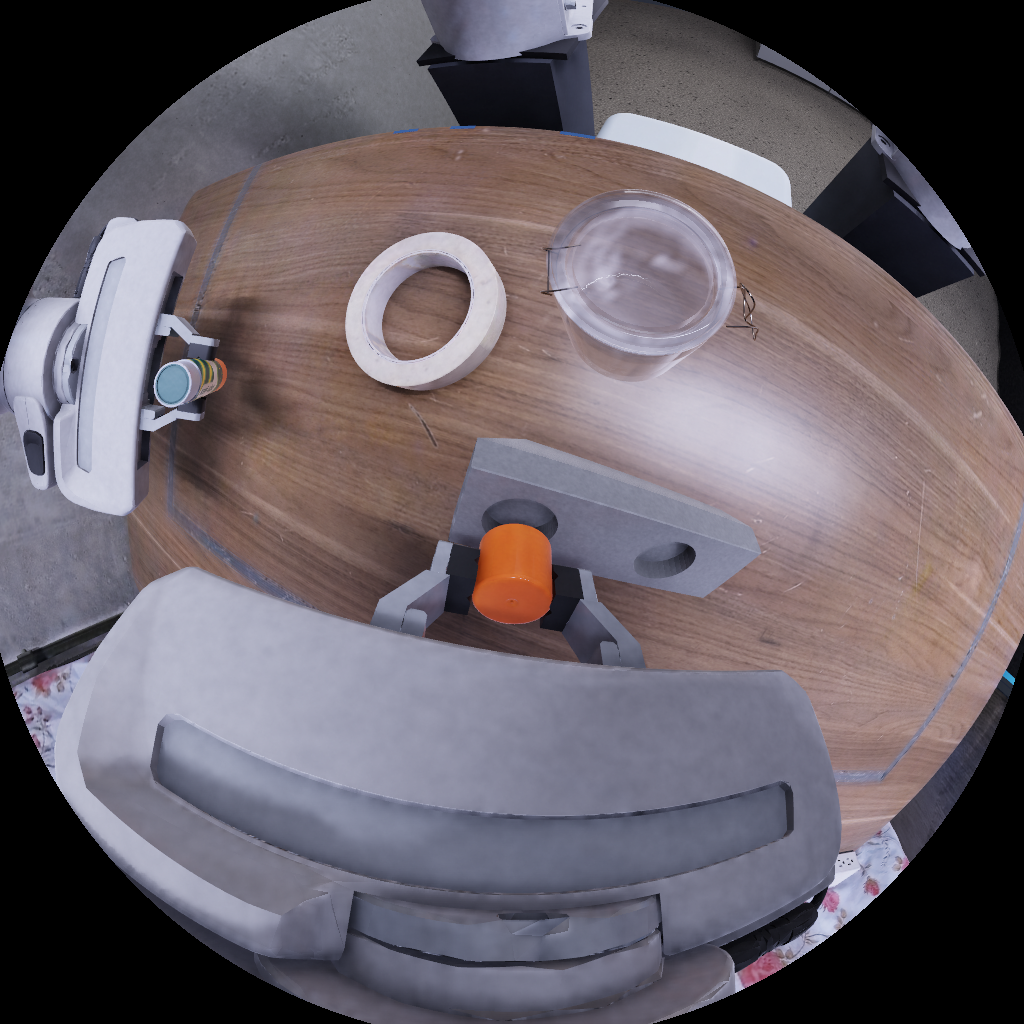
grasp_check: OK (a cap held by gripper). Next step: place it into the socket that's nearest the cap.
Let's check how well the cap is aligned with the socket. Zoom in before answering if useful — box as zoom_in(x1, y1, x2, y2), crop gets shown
zoom_in(390, 420, 620, 650)
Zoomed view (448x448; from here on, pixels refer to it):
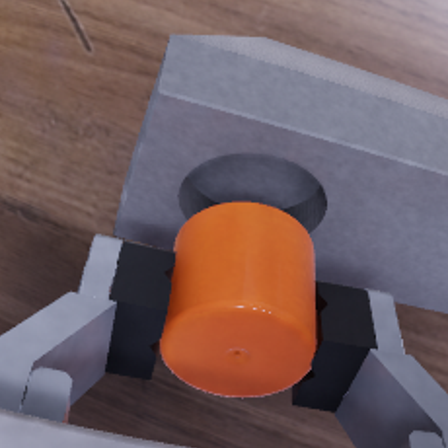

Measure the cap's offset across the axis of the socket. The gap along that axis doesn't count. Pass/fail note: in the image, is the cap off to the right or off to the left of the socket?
Off to the left

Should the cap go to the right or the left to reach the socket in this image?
The right

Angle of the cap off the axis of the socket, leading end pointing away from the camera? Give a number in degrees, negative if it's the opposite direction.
10

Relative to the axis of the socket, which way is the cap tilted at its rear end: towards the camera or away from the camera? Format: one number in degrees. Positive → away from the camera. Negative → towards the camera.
-10

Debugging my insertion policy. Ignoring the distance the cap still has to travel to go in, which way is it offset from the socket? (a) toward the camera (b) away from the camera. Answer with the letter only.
a

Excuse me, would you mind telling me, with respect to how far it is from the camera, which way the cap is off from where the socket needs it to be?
Too near the camera
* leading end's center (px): (244, 254)
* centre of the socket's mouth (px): (252, 204)
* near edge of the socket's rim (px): (256, 153)
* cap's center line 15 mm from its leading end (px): (240, 314)
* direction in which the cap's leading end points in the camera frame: [0.05, -0.63, 0.77]
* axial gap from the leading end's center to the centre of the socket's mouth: 15.0 mm
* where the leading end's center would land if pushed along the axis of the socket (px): (249, 193)
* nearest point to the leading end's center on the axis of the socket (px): (247, 264)
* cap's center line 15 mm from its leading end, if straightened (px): (238, 322)
